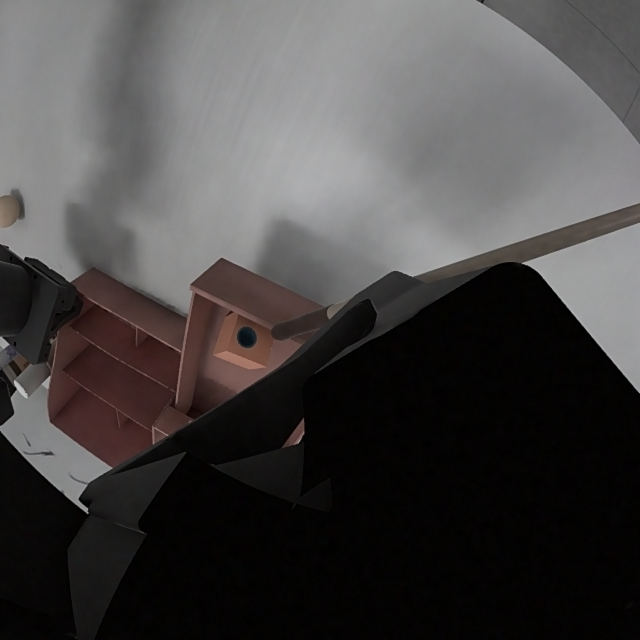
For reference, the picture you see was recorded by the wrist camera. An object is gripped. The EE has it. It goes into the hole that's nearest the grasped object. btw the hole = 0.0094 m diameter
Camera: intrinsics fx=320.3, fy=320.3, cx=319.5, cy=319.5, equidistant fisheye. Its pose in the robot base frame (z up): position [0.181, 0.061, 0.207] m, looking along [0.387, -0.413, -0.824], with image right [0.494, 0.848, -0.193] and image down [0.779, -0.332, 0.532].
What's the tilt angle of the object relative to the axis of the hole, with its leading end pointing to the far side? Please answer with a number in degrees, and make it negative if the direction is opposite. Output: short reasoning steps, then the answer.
If it were straight, the object would be seen about 31° from end-on
It's seen about 26° from end-on
Its back end leans 31 - 26 = 5° to the near side, so its leading end points to the far side
So: 5
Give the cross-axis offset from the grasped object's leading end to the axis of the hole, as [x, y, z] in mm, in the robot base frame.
[-3.4, -1.1, 1.1]
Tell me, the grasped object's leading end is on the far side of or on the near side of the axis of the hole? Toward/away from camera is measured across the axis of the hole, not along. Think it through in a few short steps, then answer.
Leading end at [277, 332], hole at [246, 337]
Gap along the axis ≈ 26.6 mm
Pushed straight in, it lands at [252, 340]
Its miss has a component of 4.7 px to the far side
Scale that way ≈ 1.72 px/mm
Offset = 4.7 / 1.72 = 2.7 mm
So: Far side
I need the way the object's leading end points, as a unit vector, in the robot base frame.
[0.20, -0.85, -0.49]
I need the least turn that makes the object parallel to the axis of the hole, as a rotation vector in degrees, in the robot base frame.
[-4, 1, -3]
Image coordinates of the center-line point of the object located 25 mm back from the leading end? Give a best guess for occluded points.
[304, 324]
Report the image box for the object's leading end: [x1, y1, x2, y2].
[270, 325, 284, 340]
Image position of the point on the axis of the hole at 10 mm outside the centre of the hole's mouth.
[255, 334]
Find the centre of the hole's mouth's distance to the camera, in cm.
16.7 cm
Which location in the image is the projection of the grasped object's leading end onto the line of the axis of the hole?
[270, 329]
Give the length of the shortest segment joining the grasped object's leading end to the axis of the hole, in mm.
3.8
